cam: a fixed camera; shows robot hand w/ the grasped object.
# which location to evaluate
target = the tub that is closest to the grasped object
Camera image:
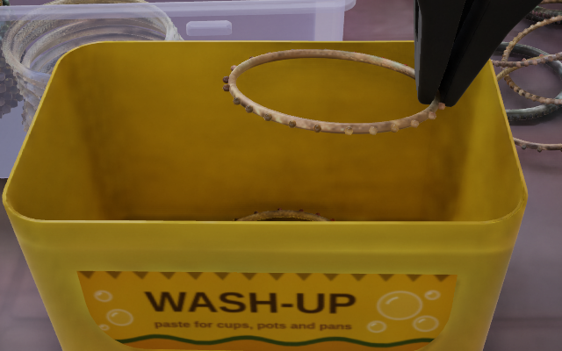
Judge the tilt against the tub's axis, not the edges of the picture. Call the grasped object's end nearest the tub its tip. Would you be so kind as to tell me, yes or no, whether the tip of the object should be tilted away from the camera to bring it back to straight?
Yes
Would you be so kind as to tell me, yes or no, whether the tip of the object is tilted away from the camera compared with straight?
No
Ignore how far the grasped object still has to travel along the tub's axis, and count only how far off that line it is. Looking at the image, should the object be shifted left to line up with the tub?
Yes
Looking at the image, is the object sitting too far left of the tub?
No
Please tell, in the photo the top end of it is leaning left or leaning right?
right
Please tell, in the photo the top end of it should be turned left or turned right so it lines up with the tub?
left
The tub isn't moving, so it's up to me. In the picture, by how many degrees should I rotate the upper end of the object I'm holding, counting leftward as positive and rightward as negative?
5°
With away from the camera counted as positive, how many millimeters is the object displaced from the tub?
2 mm
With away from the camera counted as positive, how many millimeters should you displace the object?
-2 mm
